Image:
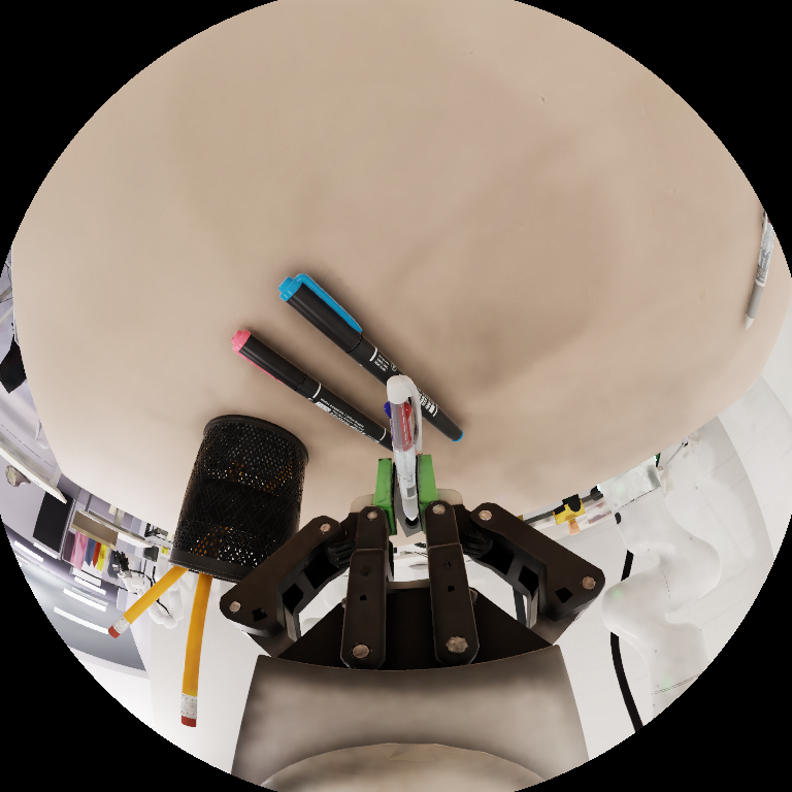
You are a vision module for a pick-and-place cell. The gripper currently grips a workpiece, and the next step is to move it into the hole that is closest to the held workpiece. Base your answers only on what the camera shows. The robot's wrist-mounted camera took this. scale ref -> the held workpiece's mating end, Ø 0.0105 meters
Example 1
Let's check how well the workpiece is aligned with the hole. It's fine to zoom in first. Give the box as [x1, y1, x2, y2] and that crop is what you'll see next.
[330, 470, 440, 580]
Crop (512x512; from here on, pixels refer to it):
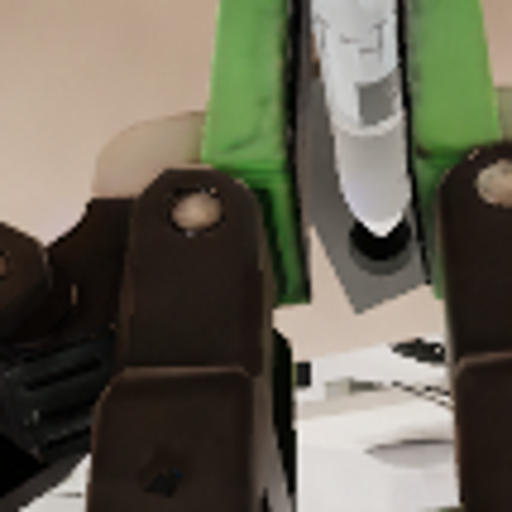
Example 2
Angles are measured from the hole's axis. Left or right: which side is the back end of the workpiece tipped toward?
Left
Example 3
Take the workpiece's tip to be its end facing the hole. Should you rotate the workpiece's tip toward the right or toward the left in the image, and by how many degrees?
Toward the left, 3°
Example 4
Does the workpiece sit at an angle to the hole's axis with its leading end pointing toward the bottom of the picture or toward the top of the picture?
Down
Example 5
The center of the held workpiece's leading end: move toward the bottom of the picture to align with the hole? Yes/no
Yes
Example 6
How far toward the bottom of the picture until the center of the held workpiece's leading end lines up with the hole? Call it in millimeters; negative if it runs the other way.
3.2
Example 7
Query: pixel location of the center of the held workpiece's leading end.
(382, 226)
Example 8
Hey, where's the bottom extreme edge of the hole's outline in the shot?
(381, 276)
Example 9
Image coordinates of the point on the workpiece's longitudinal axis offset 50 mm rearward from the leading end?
(367, 101)
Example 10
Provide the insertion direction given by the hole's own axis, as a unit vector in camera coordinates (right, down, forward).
[0.05, 0.31, 0.95]
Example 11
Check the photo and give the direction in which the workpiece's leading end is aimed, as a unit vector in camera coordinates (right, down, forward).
[0.09, 0.70, 0.71]
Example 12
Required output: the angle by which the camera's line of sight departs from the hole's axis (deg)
8 degrees
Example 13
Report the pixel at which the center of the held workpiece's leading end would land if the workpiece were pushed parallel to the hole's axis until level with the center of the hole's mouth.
(382, 224)
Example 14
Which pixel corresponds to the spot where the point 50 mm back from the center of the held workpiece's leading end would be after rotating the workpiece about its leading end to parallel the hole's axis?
(386, 271)
